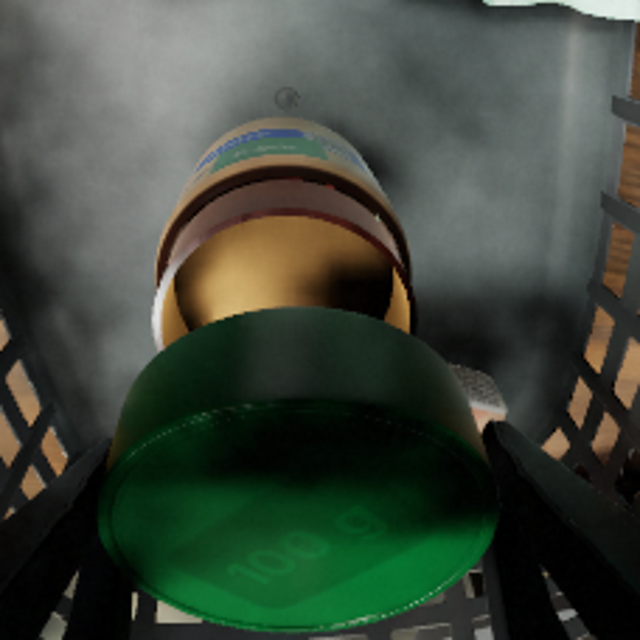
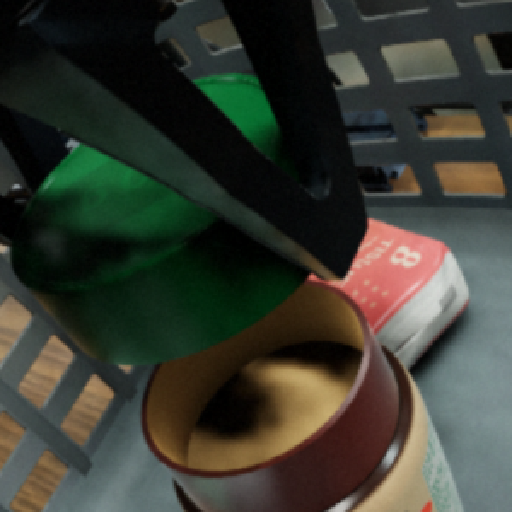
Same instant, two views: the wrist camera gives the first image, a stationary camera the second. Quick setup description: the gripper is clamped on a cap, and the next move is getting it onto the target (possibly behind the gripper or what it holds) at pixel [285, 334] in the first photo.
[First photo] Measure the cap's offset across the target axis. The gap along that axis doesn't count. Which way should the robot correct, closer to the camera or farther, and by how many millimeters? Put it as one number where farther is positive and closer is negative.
-8.5 mm

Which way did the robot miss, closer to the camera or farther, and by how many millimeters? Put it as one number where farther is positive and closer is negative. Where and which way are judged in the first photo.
+8.5 mm

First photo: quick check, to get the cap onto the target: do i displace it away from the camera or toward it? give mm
toward the camera, 8.5 mm

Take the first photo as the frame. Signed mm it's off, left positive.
-1.1 mm

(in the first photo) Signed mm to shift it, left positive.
1.1 mm

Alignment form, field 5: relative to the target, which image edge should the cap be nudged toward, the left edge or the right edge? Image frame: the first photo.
Left edge
